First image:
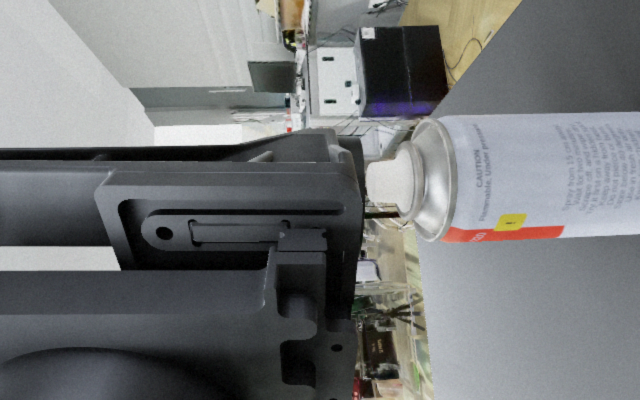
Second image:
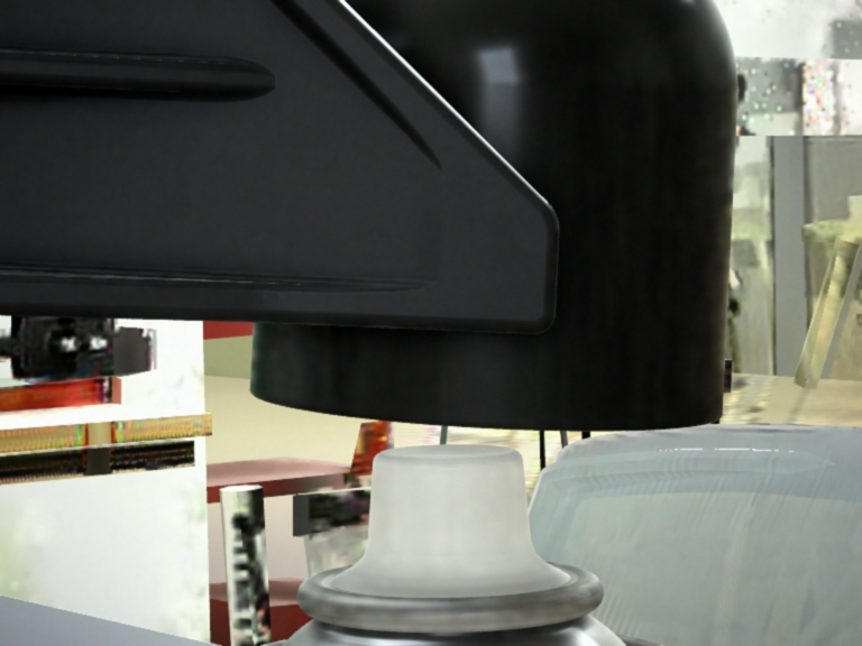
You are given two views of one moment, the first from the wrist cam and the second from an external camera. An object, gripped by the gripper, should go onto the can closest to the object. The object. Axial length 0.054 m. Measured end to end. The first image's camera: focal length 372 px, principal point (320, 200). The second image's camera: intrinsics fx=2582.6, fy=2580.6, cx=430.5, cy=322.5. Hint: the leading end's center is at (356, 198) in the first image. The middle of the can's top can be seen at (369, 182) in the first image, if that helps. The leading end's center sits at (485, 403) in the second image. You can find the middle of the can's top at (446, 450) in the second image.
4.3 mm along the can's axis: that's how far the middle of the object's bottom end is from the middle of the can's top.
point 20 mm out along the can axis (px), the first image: (321, 184)
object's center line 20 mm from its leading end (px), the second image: (494, 222)
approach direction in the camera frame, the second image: [0.02, 1.00, 0.05]
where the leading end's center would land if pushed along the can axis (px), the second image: (486, 442)
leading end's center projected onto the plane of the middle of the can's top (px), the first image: (366, 197)
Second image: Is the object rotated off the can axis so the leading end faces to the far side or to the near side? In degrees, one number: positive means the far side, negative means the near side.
1
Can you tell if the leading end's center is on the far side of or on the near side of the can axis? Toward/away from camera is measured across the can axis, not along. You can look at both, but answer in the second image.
far side
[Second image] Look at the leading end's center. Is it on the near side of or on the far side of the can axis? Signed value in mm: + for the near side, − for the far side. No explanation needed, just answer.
-9
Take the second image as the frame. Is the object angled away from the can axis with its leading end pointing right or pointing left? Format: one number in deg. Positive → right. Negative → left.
-4
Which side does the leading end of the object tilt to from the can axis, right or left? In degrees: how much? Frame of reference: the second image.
4 degrees left
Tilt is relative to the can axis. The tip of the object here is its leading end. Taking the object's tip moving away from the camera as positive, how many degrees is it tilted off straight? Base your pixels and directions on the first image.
-3°
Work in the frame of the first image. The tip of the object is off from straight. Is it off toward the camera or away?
toward
